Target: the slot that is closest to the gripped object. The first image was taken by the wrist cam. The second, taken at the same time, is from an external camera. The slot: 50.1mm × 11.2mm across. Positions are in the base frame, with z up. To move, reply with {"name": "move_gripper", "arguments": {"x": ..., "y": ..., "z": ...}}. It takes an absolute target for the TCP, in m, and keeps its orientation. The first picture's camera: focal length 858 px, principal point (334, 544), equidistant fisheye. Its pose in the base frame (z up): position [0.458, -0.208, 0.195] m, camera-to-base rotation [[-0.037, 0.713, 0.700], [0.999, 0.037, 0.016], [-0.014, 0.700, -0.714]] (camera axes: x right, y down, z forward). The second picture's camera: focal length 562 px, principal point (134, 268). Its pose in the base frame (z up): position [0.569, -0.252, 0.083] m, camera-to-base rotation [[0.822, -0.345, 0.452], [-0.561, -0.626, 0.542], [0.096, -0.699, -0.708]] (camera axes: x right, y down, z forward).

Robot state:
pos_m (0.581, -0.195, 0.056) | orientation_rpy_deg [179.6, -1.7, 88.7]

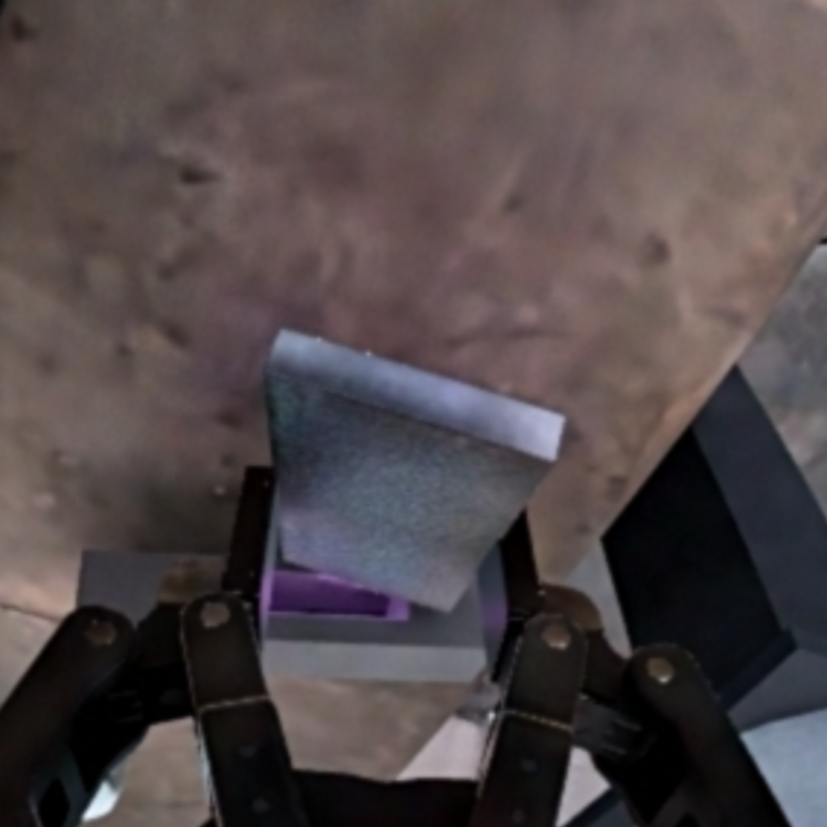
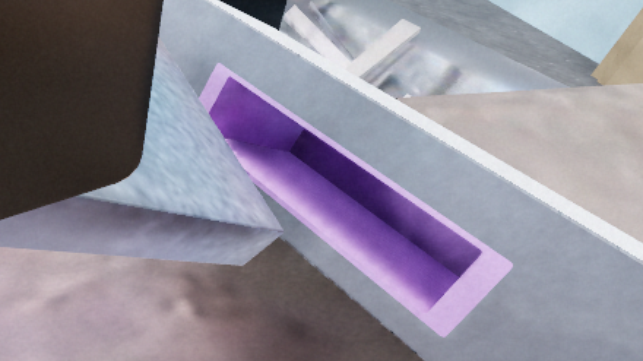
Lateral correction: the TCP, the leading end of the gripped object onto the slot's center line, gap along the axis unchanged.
{"name": "move_gripper", "arguments": {"x": 0.582, "y": -0.212, "z": 0.059}}
